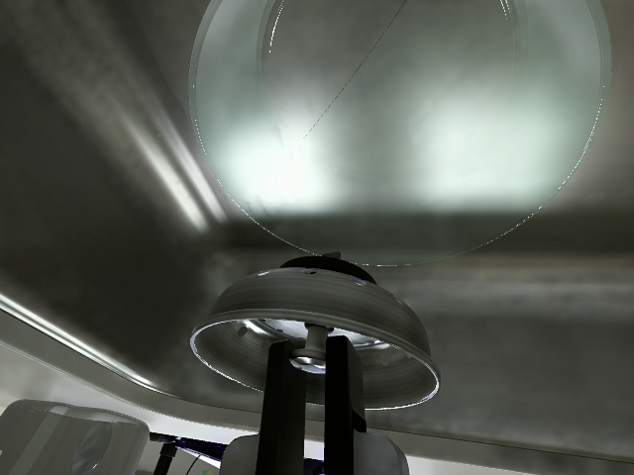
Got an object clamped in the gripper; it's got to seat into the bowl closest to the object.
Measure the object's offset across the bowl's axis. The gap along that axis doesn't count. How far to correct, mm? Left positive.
-12.1 mm

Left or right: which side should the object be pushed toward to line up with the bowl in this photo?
right

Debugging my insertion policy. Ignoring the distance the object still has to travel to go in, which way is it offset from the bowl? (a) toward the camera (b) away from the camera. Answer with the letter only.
b

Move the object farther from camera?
No
